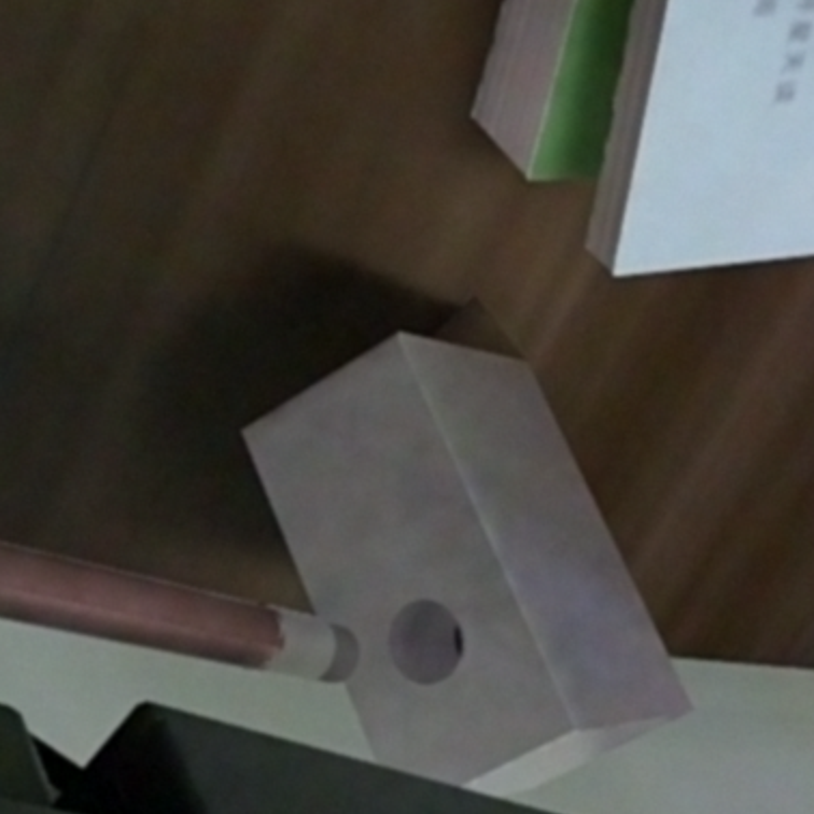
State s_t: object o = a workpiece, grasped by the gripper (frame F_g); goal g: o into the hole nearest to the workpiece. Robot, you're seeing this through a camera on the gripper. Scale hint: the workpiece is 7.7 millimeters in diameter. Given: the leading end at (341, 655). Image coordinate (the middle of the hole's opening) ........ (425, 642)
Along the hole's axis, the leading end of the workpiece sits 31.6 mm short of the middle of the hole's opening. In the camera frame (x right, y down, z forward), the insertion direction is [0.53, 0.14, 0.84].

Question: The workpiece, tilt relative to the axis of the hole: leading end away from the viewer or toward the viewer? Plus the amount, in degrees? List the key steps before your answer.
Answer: If it were straight, the workpiece would be seen about 30° from end-on
It's seen about 39° from end-on
Its back end leans 39 - 30 = 9° away from the viewer, so its leading end points toward the viewer
Final answer: toward, 9°
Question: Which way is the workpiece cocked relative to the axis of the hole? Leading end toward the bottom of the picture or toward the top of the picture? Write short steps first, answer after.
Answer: Leading end at (341, 655)
50 mm back along its center line: (32, 587)
If it were straight, that would be at (82, 675)
The difference has a component of 92.4 px toward the top of the picture
At about 10.3 px/mm, that's 92.4 / 10.3 = 9.0 mm
Its back end leans asin(9.0 / 50) = 10° that way, so its leading end points toward the bottom of the picture
Final answer: down
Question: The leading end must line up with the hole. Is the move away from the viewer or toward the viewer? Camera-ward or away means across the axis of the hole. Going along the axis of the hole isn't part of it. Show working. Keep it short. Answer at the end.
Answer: Leading end at (341, 655), hole at (425, 642)
Gap along the axis ≈ 31.6 mm
Pushed straight in, it lands at (459, 646)
Its miss has a component of 33.8 px toward the viewer
Scale that way ≈ 6.58 px/mm
Offset = 33.8 / 6.58 = 5.1 mm
Final answer: away
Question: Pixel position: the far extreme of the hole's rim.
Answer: (388, 644)
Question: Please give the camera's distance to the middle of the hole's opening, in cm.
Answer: 25.4 cm
